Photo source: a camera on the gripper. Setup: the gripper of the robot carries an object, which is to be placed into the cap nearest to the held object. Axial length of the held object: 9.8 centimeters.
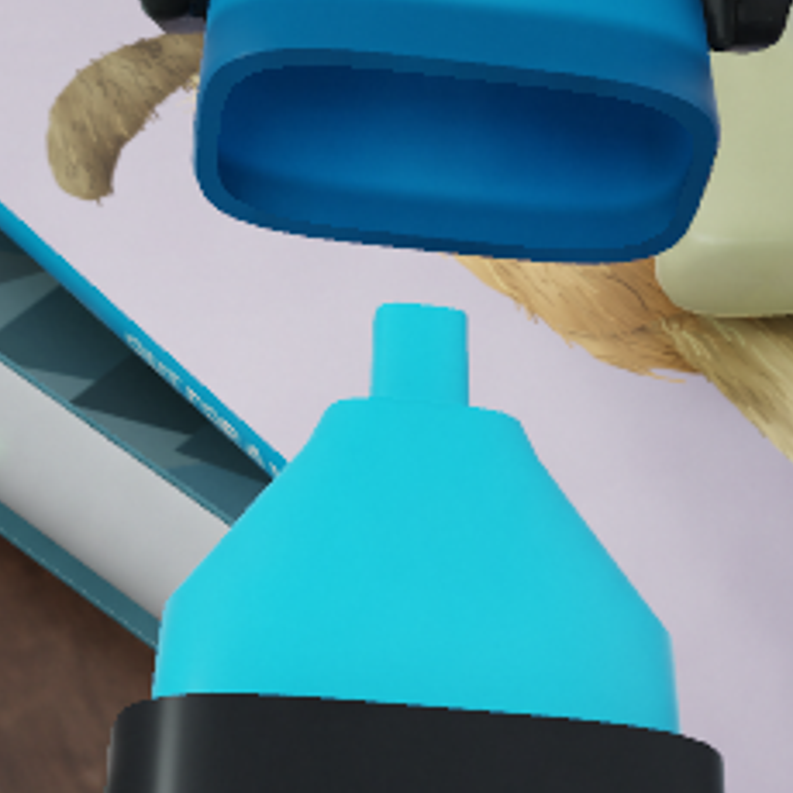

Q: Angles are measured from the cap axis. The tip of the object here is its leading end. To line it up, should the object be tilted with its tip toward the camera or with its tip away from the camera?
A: Tilt it 7.5° with its tip away from the camera.

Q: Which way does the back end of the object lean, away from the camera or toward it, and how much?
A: Away from the camera, 7.5 degrees.

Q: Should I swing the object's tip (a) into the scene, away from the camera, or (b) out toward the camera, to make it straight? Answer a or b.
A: a

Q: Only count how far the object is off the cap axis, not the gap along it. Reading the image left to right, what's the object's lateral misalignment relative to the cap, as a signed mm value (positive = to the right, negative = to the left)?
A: -2 mm

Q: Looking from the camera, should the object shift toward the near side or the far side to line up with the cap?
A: Near side

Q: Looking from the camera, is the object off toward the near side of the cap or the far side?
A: Far side
